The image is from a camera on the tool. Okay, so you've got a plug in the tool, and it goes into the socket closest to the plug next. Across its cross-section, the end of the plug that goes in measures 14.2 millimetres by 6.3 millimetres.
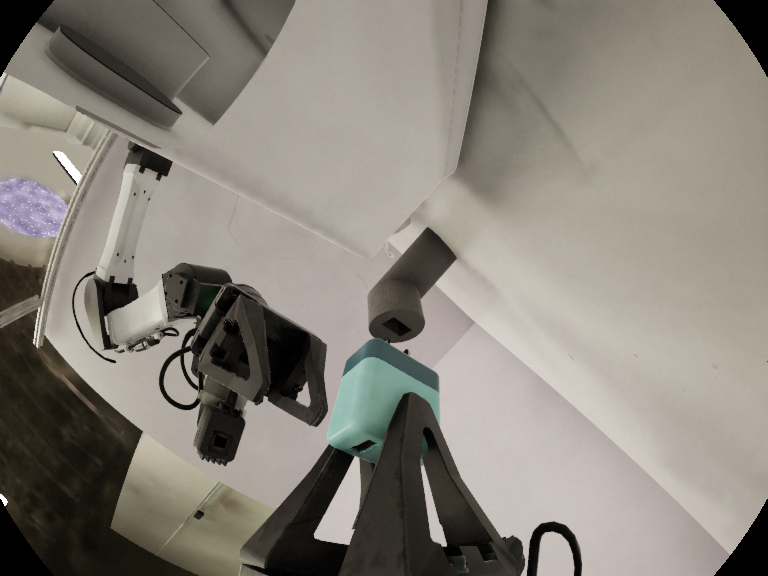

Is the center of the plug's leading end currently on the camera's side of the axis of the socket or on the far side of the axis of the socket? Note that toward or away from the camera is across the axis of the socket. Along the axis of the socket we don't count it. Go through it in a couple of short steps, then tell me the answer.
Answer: Leading end at [396, 345], socket at [397, 327]
Gap along the axis ≈ 9.7 mm
Pushed straight in, it lands at [394, 330]
Its miss has a component of 2.5 px away from the camera
Scale that way ≈ 1.11 px/mm
Offset = 2.5 / 1.11 = 2.3 mm
=> far side
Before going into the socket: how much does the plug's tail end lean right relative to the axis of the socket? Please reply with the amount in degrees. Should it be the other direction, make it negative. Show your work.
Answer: Leading end at [396, 345]
50 mm back along its center line: [386, 430]
If it were straight, that would be at [407, 439]
The difference has a component of 19.4 px left
At about 2.41 px/mm, that's 19.4 / 2.41 = 8.0 mm
Its tail end leans asin(8.0 / 50) = 9° that way, so its leading end points right
=> -9
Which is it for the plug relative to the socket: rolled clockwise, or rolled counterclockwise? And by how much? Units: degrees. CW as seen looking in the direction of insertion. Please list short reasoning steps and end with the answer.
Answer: Across its leading end, its midline runs from [385, 338] to [406, 351]
Matched to the socket, that would run from [387, 336] to [404, 353]
So it's rolled about 14° counterclockwise
=> counterclockwise, 14 deg
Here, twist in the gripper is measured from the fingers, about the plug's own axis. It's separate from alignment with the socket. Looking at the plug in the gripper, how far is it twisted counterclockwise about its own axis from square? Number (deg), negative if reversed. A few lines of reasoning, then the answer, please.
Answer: Across its leading end, its midline runs from [385, 338] to [406, 351]
Square in the fingers, that would run from [387, 336] to [404, 353]
So it's rolled about 13° counterclockwise
=> 13
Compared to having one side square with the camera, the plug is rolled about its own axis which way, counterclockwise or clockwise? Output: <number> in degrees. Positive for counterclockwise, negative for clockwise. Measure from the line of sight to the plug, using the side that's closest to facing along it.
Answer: -34
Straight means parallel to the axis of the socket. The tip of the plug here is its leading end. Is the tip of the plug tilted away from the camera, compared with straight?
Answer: Yes
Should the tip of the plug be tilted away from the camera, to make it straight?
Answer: No
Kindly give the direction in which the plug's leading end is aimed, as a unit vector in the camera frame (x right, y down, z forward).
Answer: [0.11, -0.55, 0.83]
